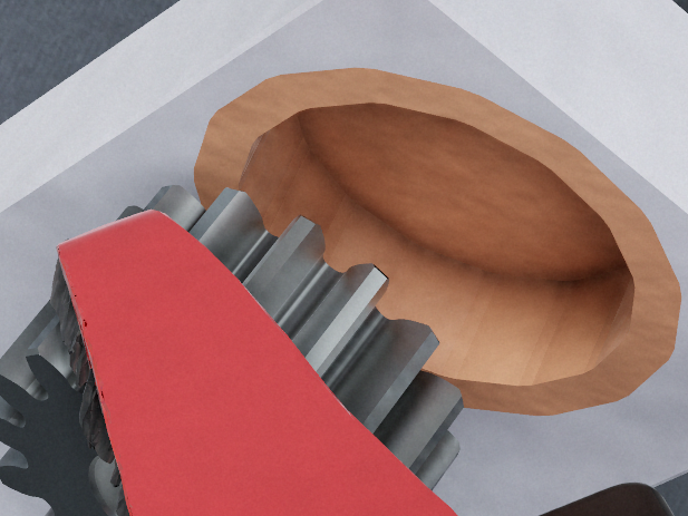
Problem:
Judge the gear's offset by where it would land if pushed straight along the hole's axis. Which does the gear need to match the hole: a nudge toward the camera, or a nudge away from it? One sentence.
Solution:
It needs a nudge toward the camera.
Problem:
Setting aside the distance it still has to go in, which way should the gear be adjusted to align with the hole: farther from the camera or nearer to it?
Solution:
Nearer
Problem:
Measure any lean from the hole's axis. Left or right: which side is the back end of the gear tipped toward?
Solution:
Left
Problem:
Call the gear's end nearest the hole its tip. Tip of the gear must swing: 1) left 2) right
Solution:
1
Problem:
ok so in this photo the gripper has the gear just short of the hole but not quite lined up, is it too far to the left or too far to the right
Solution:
too far to the left
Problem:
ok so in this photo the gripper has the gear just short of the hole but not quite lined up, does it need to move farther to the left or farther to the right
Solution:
farther to the right
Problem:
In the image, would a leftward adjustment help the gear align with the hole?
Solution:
No
